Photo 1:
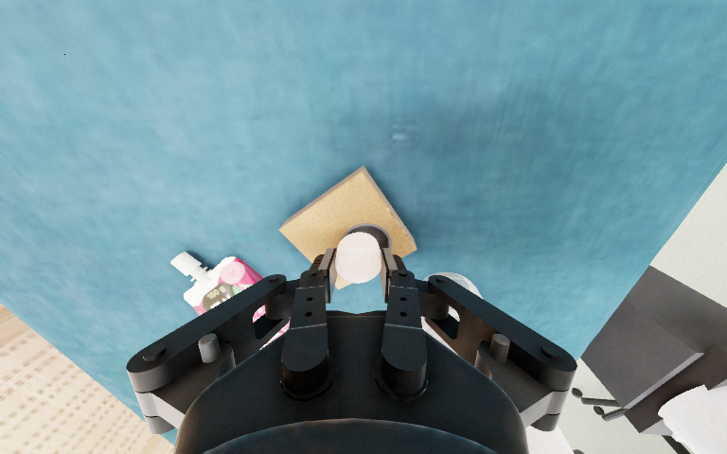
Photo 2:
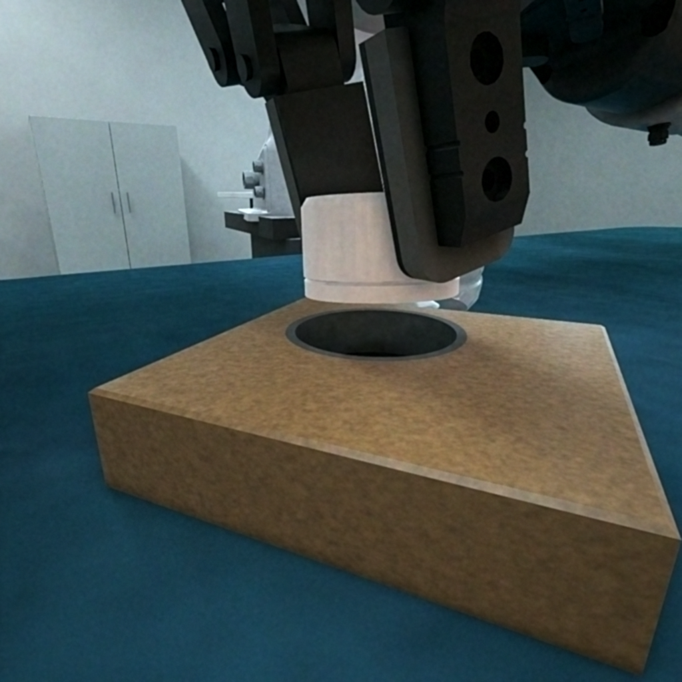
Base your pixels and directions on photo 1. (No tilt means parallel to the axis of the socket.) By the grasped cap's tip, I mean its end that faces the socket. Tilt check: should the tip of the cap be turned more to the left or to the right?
right
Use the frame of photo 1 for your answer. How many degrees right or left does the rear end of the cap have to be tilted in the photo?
4° left.
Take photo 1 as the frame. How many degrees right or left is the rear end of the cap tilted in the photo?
4° right.
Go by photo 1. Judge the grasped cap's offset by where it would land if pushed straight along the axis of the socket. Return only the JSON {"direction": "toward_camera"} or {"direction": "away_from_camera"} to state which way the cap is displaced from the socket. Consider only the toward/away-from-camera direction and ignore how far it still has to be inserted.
{"direction": "toward_camera"}
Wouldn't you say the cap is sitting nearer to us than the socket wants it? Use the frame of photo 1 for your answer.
Yes
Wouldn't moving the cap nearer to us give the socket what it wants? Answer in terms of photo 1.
No
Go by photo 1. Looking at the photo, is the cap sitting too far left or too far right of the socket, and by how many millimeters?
Too far left, 6.0 mm
